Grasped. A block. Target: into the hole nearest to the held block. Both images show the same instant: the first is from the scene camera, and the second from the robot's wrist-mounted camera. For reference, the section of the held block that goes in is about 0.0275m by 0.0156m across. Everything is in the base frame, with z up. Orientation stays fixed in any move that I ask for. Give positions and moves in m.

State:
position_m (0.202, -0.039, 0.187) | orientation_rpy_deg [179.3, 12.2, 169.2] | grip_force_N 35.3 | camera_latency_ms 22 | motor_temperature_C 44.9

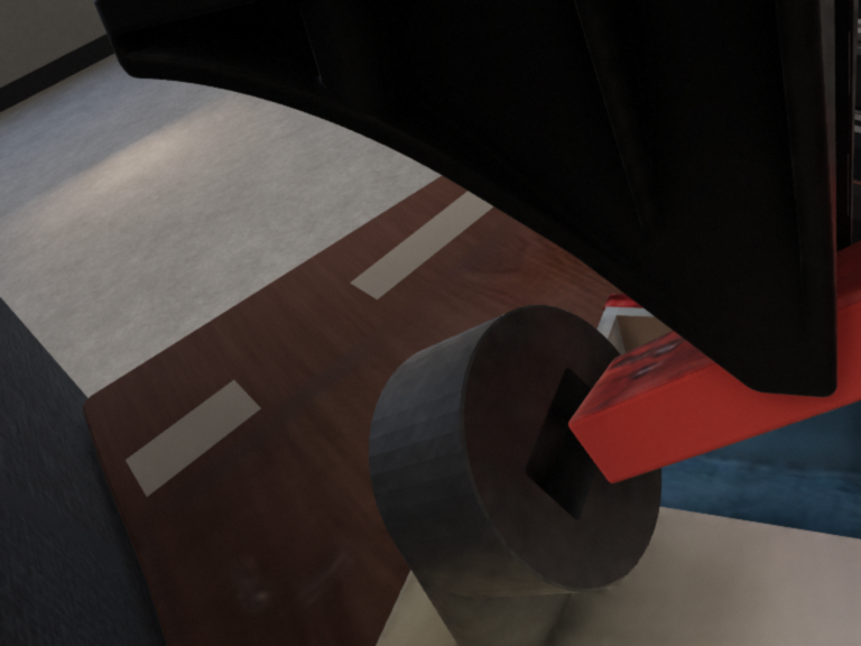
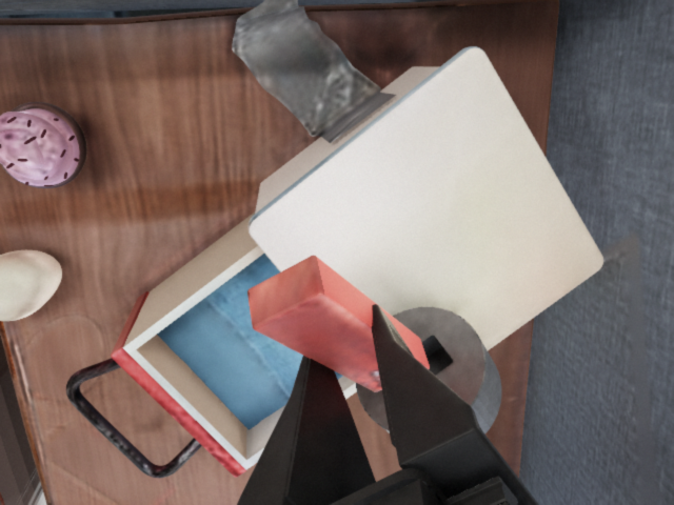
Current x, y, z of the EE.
(0.202, -0.039, 0.187)
